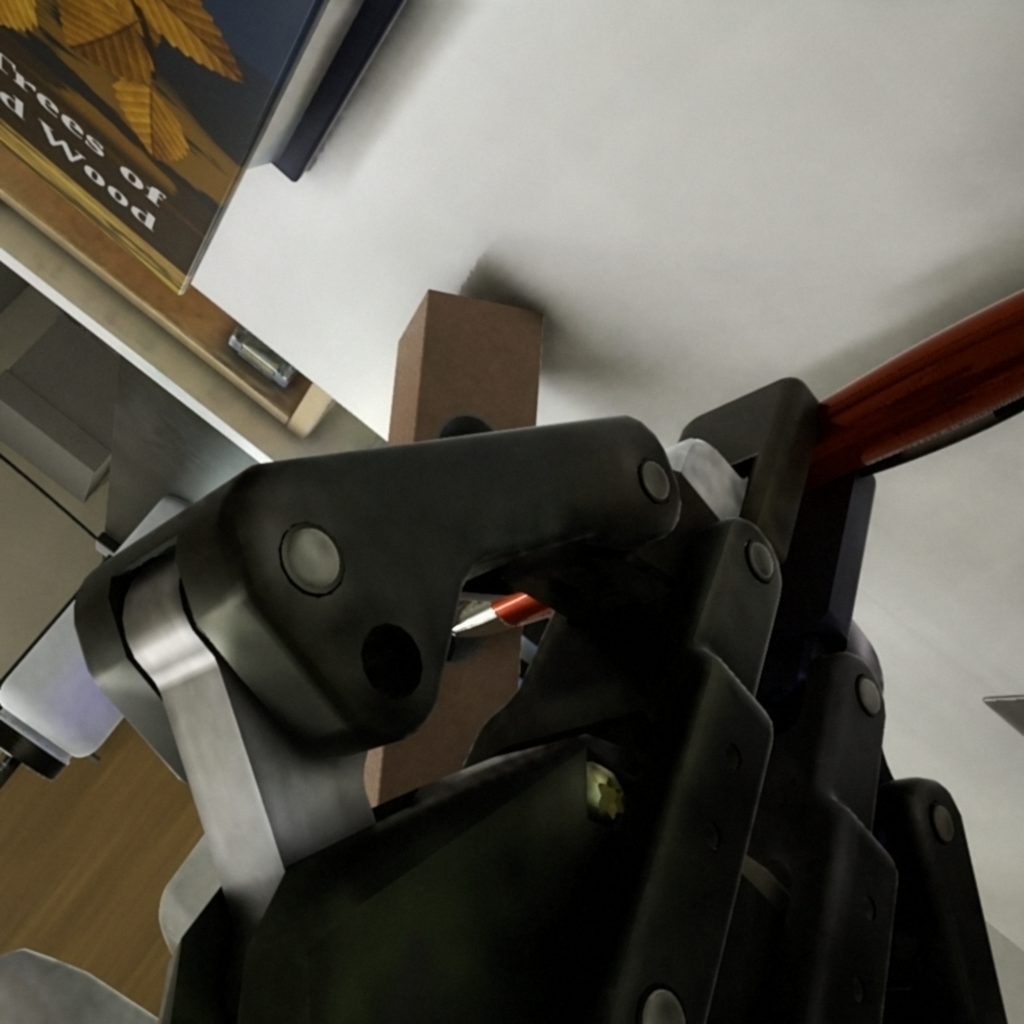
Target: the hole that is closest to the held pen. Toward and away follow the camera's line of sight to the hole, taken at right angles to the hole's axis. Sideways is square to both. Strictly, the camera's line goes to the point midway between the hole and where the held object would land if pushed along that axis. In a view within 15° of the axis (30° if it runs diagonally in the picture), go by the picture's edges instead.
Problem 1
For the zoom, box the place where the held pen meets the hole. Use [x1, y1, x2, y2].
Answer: [390, 530, 550, 690]
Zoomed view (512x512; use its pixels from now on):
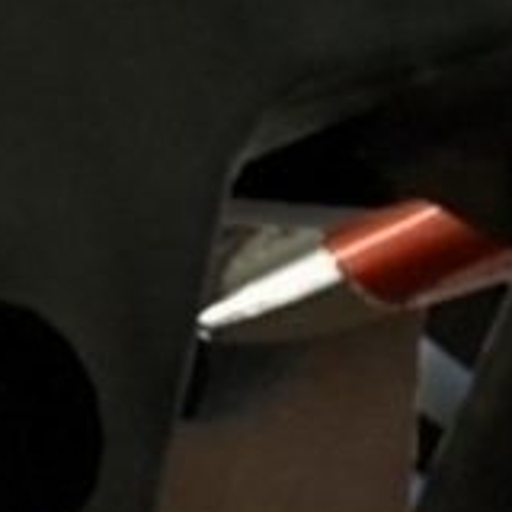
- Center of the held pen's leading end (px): (207, 313)
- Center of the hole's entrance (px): (200, 318)
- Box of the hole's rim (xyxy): [100, 216, 298, 421]
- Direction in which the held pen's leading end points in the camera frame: [-0.68, 0.40, 0.61]
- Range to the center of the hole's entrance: 22.0 cm
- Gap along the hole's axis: 4 mm
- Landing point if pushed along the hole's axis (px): (191, 321)
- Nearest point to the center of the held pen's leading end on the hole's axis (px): (216, 310)
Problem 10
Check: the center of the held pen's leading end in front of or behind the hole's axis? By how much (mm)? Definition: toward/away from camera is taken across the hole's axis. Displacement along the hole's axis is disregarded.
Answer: 1 mm in front
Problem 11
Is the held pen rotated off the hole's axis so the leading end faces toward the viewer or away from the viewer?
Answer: Toward
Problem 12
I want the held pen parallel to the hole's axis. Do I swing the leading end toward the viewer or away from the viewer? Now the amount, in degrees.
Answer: 30° away
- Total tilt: 30°
